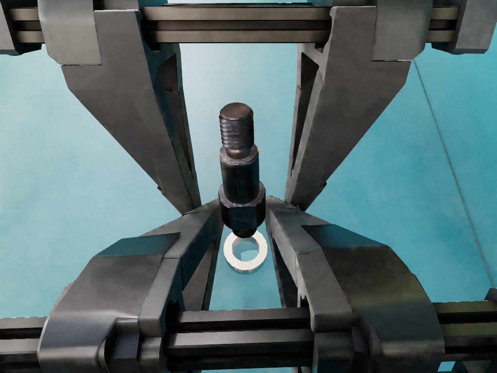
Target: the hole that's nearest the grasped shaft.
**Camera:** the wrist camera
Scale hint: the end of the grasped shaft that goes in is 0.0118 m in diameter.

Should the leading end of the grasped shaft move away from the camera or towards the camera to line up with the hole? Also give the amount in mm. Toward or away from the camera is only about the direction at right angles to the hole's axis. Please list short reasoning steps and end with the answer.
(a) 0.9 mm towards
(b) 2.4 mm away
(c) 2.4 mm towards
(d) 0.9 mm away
Lower end at (244, 229), hole at (245, 248)
Gap along the axis ≈ 34.3 mm
Pushed straight in, it lands at (245, 252)
Its miss has a component of 4.1 px towards the camera
Scale that way ≈ 1.72 px/mm
Offset = 4.1 / 1.72 = 2.4 mm
=> b
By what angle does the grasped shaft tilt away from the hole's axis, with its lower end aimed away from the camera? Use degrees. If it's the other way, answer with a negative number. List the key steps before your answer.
If it were straight, the grasped shaft would be seen about 21° from end-on
It's seen about 37° from end-on
Its upper end leans 37 - 21 = 16° away from the camera, so its lower end points towards the camera
=> -16
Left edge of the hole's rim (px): (231, 248)
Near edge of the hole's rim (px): (246, 261)
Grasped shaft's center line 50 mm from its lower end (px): (238, 147)
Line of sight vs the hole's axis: 19°
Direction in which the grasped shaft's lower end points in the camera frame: [0.04, 0.70, 0.72]
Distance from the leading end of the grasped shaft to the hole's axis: 2.4 mm
